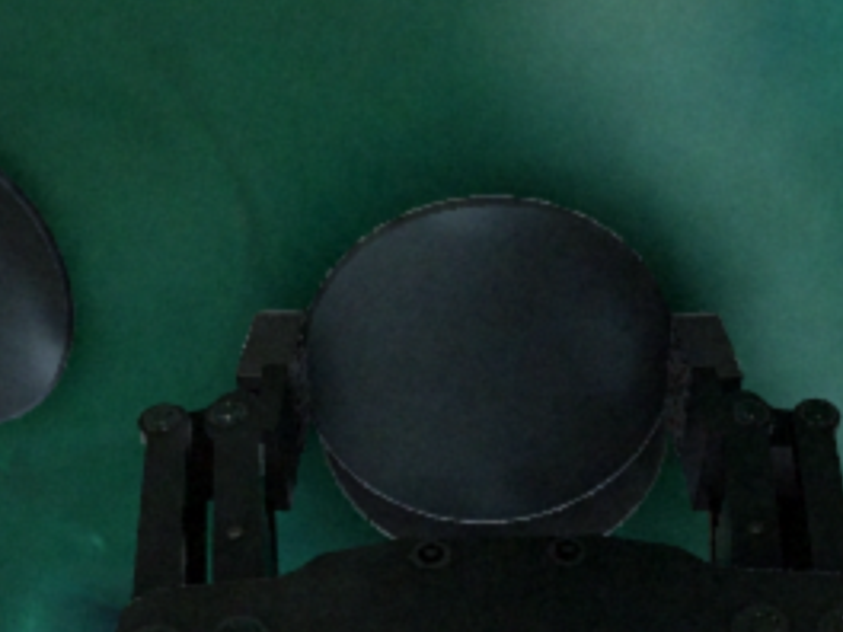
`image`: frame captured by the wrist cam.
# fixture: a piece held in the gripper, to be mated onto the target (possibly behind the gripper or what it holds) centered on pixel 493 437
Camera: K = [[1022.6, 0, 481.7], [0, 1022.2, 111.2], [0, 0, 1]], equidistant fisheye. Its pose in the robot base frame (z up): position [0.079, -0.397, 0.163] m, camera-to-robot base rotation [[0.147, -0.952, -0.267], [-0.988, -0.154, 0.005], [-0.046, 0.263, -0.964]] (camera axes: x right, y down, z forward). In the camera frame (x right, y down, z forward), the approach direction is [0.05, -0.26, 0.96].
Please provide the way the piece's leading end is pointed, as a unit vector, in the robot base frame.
[0.01, 0.09, -1.00]

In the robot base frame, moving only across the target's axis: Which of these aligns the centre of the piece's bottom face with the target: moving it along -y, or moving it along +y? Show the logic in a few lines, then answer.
Move right ≈ 1.7 mm, along [0.09, -1.00, 0.00]
Move to the far side ≈ 16.9 mm, along [-1.00, -0.09, 0.00]
y: 1.7 × -1.0 + 16.9 × -0.09 = -3.2 mm
=> -y

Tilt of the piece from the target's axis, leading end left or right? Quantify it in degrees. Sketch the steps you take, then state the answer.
Leading end at [488, 368]
10 mm back along its center line: [491, 399]
If it were straight, that would be at [486, 398]
The difference has a component of 5.5 px right
At about 6.27 px/mm, that's 5.5 / 6.27 = 0.9 mm
Its rear end leans asin(0.9 / 10) = 5° that way, so its leading end points left
=> left, 5 degrees

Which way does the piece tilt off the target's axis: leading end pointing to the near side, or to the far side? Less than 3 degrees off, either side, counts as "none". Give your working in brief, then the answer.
If it were straight, the piece would be seen about 30° from end-on
It's seen about 31° from end-on
Its rear end leans 31 - 30 = 1° to the far side, so its leading end points to the near side
=> none

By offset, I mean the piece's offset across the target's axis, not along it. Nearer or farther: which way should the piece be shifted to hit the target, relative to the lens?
Farther

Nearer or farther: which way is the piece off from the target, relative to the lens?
Nearer

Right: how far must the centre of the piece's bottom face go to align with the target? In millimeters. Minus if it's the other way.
1.7

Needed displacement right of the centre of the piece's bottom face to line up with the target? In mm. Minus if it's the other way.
1.7

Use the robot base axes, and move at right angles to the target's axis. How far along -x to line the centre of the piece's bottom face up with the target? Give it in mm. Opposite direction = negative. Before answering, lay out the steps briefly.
Move right ≈ 1.7 mm, along [0.09, -1.00, 0.00]
Move to the far side ≈ 16.9 mm, along [-1.00, -0.09, 0.00]
x: 1.7 × 0.09 + 16.9 × -1.0 = -16.7 mm
=> 16.7
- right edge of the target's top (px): [669, 446]
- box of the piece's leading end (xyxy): [301, 193, 673, 510]
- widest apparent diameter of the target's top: 351 px
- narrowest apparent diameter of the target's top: 288 px
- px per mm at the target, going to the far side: 4.6
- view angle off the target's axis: 34 degrees
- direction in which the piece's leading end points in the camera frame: [-0.04, -0.29, 0.96]
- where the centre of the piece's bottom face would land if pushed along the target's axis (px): [489, 355]
